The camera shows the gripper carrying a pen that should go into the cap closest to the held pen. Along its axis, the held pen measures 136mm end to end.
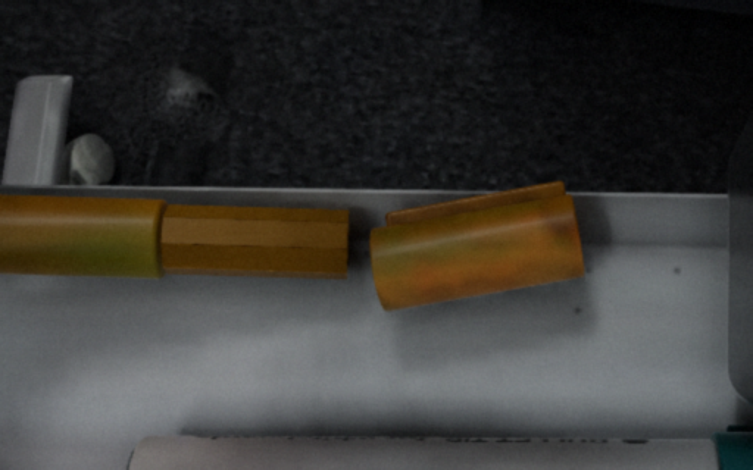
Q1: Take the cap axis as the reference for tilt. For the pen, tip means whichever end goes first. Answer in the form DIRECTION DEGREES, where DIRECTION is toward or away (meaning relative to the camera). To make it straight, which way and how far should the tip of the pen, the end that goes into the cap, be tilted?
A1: toward 10

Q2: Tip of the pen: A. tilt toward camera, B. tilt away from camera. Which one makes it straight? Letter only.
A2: A

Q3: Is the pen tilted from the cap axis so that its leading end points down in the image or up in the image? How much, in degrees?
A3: 11 deg down

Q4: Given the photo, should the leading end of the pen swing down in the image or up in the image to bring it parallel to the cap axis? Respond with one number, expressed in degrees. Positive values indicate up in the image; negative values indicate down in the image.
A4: +11
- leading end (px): (348, 244)
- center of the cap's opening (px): (379, 270)
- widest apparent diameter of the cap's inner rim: 76 px
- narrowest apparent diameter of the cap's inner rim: 13 px
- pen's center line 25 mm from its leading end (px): (221, 241)
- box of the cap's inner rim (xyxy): [370, 232, 387, 307]
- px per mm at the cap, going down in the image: 5.2
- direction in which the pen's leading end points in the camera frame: [1.00, 0.03, 0.00]
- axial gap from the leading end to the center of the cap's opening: 6.0 mm
